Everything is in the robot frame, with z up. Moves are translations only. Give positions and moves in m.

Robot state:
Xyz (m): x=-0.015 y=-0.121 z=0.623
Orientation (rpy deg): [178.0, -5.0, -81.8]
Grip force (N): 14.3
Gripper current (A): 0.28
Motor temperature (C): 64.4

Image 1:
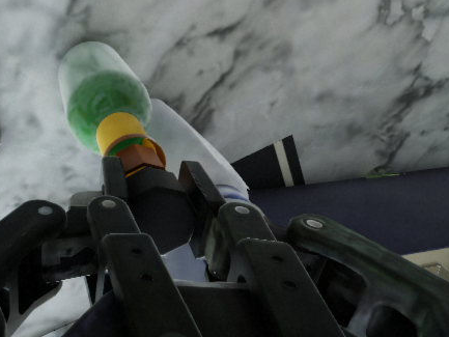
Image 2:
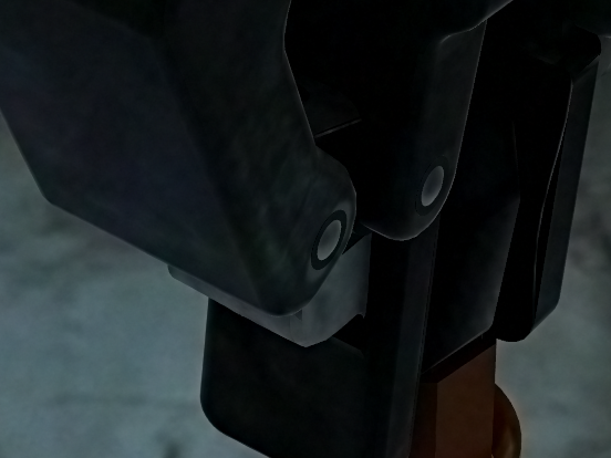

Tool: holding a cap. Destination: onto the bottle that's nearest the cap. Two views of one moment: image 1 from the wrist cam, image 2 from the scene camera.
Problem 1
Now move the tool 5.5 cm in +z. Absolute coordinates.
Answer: x=-0.015 y=-0.121 z=0.678

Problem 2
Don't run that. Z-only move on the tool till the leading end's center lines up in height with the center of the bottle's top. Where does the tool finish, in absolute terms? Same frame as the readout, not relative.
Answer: x=-0.015 y=-0.121 z=0.621
